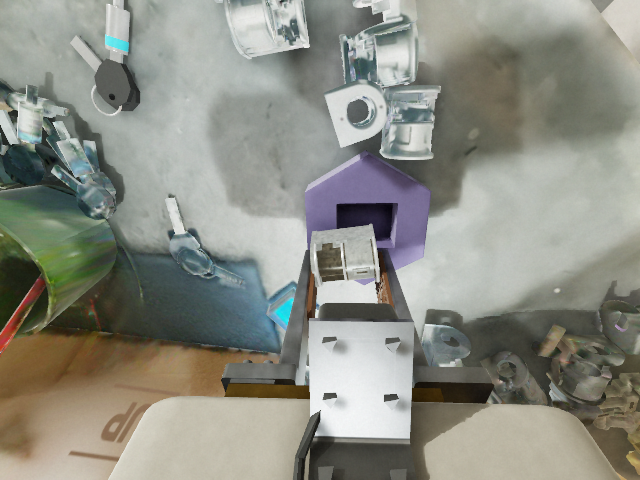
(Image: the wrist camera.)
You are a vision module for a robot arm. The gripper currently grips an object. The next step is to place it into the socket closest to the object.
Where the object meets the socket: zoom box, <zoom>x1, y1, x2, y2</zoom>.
<zoom>260, 120, 440, 300</zoom>
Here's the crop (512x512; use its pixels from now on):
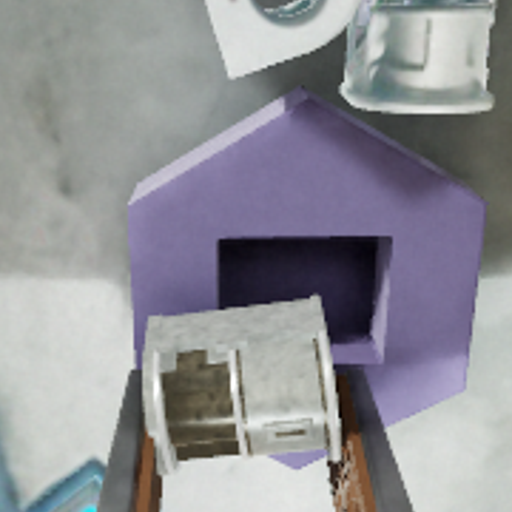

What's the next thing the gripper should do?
Swing the object's rear end 9° to the near side, pivoting on its leading end. Roll it 8° clockwise, as seen from its rear end. Move the object 14.9 mm right and 9.8 mm to the near side. Then slide it straight in.

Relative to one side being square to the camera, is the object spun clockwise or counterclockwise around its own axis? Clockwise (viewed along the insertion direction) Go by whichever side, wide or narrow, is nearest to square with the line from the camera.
counterclockwise

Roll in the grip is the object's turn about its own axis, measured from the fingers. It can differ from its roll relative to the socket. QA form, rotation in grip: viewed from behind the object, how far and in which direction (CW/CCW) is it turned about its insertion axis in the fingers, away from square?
8° CCW

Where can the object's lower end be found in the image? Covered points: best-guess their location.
[240, 360]

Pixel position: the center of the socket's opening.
[301, 301]

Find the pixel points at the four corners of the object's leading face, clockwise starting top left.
[148, 315], [318, 294], [328, 402], [169, 419]

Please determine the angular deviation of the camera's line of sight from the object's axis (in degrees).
33

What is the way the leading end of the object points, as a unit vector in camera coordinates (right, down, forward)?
[0.05, -0.53, 0.85]

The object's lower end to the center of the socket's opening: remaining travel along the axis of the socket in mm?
5.9 mm

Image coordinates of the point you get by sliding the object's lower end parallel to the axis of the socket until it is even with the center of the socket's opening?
[240, 349]
